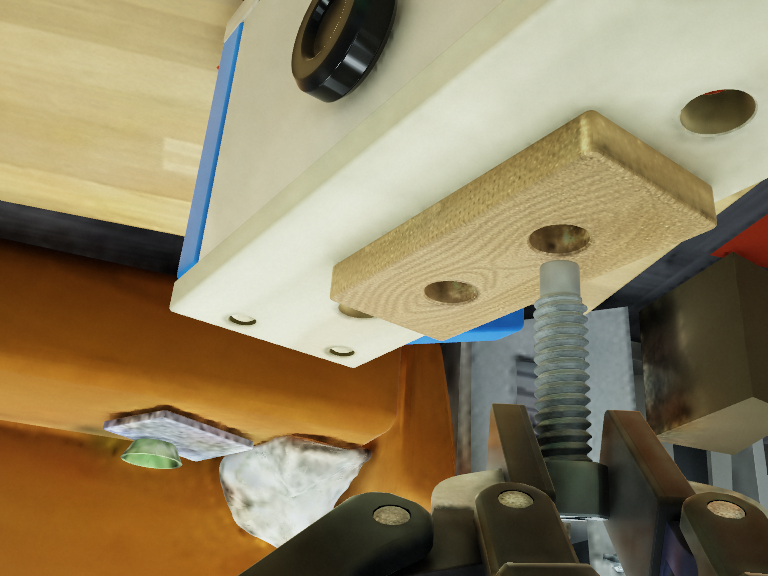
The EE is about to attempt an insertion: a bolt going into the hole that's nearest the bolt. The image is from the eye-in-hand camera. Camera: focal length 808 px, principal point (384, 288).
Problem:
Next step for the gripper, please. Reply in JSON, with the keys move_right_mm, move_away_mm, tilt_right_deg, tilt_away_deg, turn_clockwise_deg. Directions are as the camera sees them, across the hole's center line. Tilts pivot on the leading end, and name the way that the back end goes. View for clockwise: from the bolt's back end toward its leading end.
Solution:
{"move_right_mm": 0.2, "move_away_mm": 1.8, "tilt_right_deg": 1, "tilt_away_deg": -8, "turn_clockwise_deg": 0}
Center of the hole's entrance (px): (559, 240)
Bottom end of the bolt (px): (559, 265)
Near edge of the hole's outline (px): (559, 225)
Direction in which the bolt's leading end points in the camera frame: [0.05, -0.95, 0.31]
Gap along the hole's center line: 7 mm
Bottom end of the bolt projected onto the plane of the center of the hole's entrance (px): (558, 236)
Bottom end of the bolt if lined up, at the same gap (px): (560, 269)
